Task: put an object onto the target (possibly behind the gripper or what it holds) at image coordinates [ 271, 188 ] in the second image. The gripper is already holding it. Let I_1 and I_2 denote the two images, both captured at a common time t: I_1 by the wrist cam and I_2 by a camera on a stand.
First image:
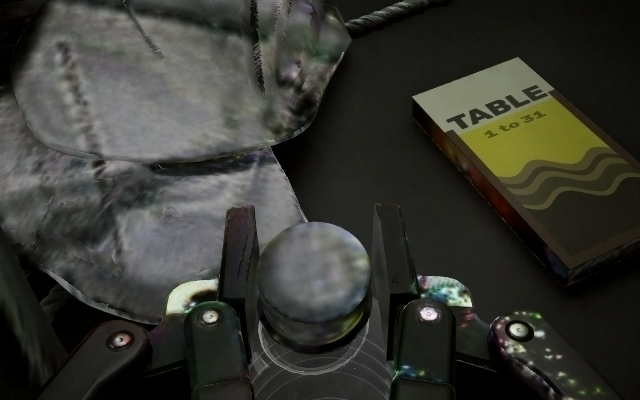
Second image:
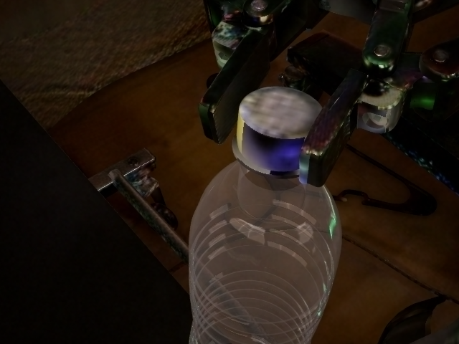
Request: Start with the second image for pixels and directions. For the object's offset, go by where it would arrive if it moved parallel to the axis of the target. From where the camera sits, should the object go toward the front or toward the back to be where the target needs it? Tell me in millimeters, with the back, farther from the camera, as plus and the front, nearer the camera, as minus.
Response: -4 mm
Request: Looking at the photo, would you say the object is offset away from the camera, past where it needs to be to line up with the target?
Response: Yes
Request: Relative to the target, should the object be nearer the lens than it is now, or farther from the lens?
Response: Nearer
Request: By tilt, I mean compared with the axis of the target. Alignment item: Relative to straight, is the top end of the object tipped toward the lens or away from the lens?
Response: The top end is tipped 10° away from the lens.
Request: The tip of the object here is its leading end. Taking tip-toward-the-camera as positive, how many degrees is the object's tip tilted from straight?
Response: 10 degrees
